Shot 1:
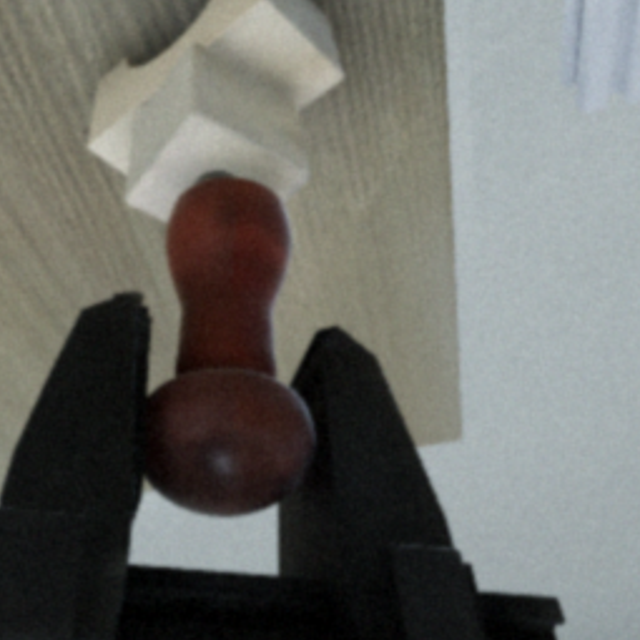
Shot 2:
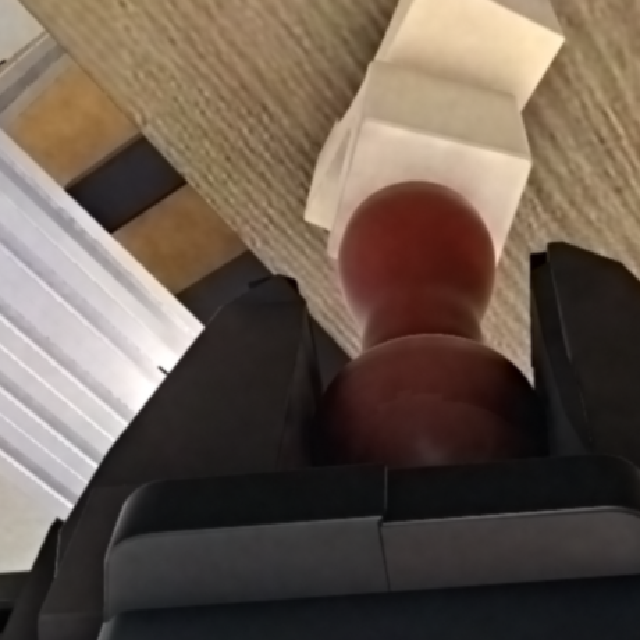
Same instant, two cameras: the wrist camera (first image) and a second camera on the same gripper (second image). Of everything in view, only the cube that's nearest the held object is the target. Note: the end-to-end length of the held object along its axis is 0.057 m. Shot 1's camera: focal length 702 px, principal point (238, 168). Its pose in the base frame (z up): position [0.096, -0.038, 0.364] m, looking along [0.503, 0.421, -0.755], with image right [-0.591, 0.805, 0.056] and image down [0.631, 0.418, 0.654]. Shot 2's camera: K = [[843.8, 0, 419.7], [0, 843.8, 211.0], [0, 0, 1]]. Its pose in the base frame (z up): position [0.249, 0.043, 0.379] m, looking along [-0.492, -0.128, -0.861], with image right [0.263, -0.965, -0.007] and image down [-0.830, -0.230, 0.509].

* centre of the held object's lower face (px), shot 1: (229, 217)
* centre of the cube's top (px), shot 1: (216, 190)
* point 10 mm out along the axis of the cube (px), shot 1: (218, 224)
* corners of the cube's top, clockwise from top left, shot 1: (194, 113), (314, 178), (234, 255), (119, 203)
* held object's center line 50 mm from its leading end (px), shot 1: (223, 458)
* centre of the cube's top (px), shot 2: (428, 212)
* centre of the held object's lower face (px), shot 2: (415, 243)
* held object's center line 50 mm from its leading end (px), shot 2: (431, 464)
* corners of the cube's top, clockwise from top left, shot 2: (361, 117), (539, 162), (487, 296), (324, 259)
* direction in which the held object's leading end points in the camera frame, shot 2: [-0.04, -0.46, 0.88]
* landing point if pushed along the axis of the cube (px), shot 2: (415, 217)
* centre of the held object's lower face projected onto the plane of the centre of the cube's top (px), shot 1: (227, 189)

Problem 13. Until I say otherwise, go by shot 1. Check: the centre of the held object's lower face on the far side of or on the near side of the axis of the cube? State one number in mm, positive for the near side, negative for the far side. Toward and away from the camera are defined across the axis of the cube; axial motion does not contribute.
0.1

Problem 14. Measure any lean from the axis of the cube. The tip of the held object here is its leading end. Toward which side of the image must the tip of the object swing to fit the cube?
Left

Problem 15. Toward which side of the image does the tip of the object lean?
Right

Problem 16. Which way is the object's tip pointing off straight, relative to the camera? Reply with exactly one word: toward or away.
toward

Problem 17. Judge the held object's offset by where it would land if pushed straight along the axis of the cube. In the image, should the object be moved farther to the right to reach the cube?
No

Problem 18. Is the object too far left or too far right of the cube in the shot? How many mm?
Right, 2.4 mm

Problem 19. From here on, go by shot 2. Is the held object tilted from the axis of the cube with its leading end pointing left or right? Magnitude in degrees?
left, 3°

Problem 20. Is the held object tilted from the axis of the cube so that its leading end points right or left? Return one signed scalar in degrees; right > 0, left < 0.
-3
